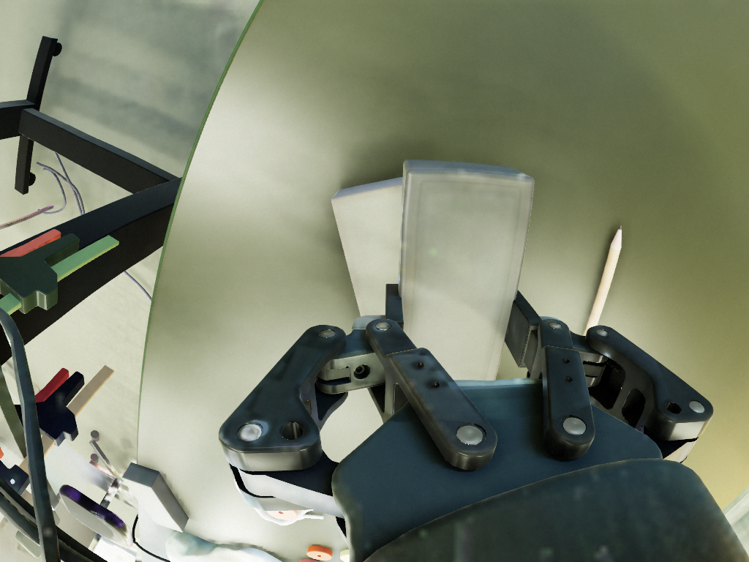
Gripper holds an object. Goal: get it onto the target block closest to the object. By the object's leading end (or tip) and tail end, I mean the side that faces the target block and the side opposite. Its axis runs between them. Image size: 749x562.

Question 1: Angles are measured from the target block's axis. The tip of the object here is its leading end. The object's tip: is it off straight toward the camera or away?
Toward, by 2°.
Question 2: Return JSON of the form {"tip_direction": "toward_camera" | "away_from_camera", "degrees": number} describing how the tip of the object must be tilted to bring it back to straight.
{"tip_direction": "away_from_camera", "degrees": 2}
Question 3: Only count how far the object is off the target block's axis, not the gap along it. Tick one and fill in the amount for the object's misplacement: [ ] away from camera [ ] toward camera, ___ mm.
Toward camera, 11.1 mm
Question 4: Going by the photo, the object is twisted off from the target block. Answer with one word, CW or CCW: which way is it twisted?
CW
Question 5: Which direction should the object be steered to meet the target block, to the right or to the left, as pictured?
It should be steered to the left.
